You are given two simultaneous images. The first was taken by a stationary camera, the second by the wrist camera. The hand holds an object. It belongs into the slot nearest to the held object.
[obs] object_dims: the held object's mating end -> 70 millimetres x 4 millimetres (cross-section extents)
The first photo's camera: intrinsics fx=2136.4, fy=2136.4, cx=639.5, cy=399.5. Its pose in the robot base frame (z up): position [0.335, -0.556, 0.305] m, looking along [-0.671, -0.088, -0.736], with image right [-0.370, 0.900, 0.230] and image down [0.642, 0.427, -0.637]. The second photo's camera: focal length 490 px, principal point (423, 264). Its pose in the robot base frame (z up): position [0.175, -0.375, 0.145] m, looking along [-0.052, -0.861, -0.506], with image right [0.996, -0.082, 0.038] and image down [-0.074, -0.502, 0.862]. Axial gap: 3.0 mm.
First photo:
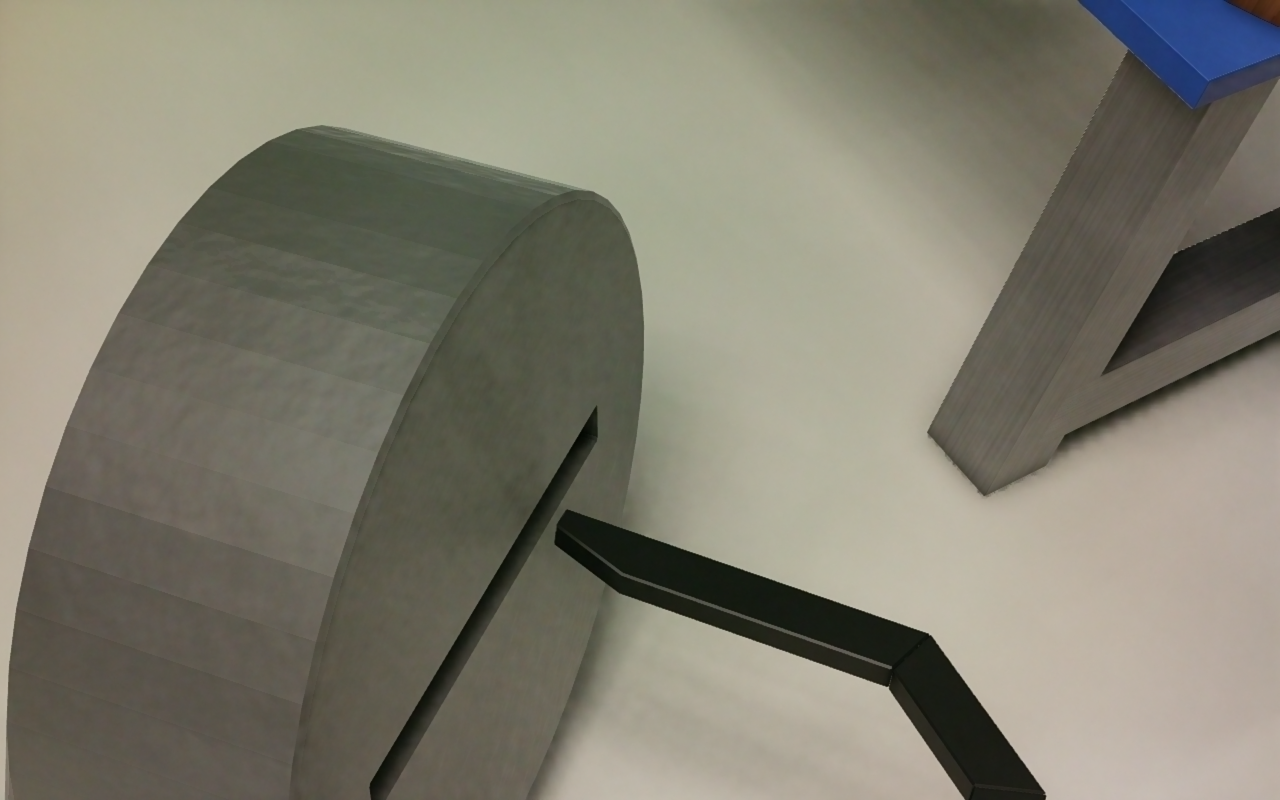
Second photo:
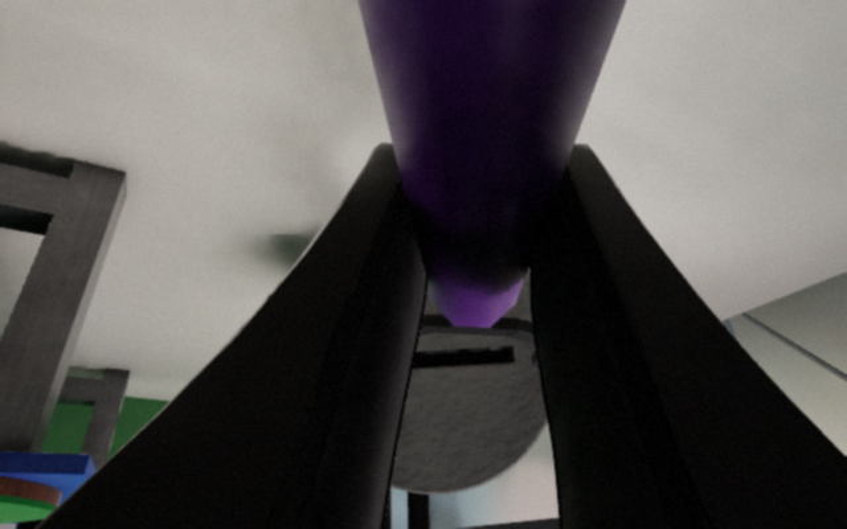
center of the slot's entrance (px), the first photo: (494, 596)
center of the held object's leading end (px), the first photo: (462, 679)
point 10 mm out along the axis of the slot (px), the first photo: (561, 617)
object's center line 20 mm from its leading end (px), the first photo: (604, 731)
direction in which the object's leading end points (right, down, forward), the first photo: [-0.93, -0.31, 0.21]
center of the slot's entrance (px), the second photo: (432, 359)
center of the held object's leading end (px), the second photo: (468, 361)
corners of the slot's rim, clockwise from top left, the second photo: (352, 355), (513, 345), (514, 362), (352, 372)
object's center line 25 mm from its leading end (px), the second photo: (469, 351)
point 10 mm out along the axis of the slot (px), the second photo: (431, 356)
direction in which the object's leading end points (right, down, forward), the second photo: [0.08, 0.34, 0.94]
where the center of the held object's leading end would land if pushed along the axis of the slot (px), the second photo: (468, 361)
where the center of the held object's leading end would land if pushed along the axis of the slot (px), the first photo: (441, 672)
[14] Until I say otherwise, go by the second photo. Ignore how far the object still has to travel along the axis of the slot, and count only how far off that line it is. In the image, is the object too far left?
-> No
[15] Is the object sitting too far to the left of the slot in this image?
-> No
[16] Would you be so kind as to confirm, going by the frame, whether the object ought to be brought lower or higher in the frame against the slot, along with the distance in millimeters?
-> Higher, 1 mm
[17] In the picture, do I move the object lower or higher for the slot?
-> Move it higher in the picture.
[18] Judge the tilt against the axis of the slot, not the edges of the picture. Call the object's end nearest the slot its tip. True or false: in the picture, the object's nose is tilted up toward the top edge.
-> False
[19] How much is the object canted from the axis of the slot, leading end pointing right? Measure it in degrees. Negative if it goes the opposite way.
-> 0
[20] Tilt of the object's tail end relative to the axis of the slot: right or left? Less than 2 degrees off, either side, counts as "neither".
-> neither
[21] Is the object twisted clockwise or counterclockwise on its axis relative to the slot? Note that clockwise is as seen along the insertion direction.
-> clockwise
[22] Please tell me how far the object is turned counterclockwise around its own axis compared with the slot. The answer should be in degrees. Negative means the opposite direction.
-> -6
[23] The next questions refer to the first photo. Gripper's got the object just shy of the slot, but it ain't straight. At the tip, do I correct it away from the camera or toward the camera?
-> Away
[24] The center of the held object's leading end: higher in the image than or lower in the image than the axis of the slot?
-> lower
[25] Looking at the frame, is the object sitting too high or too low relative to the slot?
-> Too low
